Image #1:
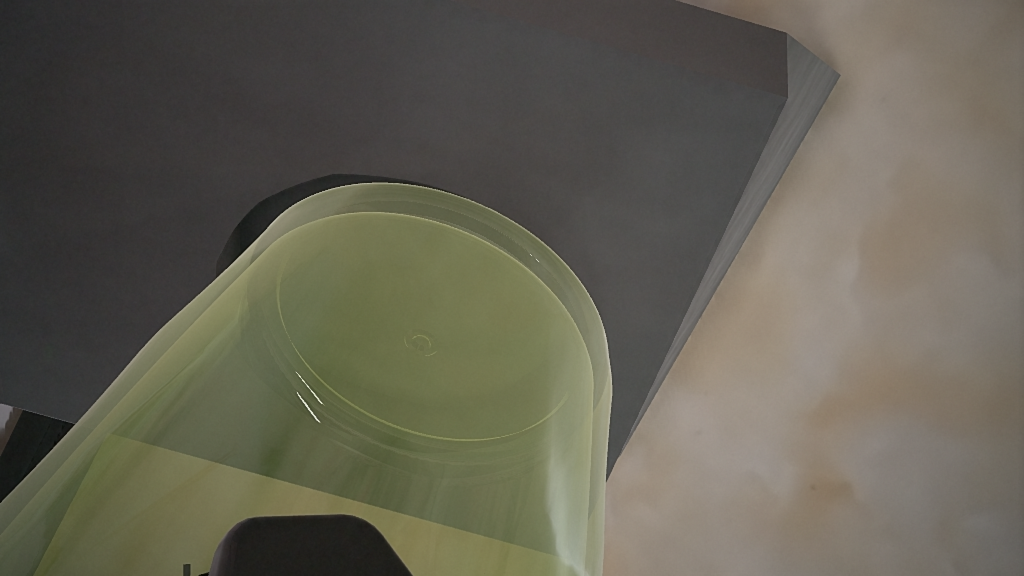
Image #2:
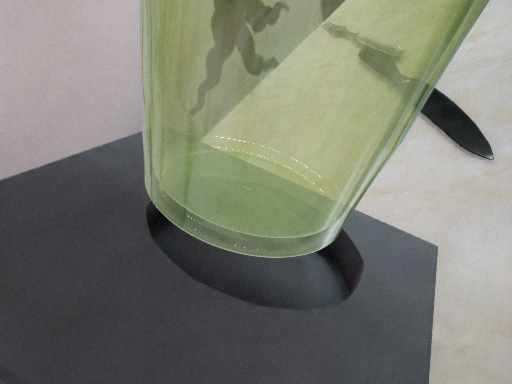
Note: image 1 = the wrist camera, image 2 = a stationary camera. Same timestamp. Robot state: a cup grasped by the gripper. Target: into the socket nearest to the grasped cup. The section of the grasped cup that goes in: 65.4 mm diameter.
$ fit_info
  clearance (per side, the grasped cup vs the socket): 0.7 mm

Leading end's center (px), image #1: (427, 329)
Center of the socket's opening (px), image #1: (399, 328)
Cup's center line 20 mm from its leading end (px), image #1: (389, 416)
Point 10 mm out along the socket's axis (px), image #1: (385, 368)
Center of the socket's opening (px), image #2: (258, 230)
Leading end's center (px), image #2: (245, 194)
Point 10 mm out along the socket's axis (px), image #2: (267, 203)
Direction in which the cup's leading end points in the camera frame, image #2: [-0.25, 0.83, 0.50]
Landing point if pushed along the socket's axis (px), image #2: (239, 212)
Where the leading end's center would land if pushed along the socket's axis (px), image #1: (436, 302)
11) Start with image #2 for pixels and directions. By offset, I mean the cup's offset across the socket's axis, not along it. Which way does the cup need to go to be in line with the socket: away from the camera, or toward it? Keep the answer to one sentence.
It needs to go toward the camera.
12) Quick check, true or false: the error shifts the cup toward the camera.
False
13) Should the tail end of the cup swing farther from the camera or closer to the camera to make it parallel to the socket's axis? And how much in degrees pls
4° farther
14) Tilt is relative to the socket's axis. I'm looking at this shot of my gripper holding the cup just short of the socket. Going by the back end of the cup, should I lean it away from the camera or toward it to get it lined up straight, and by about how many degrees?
Away from the camera, 4°
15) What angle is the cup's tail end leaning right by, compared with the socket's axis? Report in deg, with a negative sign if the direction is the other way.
-1
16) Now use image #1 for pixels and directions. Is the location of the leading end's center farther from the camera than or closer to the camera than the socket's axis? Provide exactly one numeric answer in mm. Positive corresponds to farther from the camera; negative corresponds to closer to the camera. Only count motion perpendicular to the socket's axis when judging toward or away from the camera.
-9
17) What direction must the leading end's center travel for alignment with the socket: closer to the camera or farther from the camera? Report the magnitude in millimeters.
9 mm farther
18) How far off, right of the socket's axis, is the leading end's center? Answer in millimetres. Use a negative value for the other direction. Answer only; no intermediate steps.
5
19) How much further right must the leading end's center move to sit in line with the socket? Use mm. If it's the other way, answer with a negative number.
-5
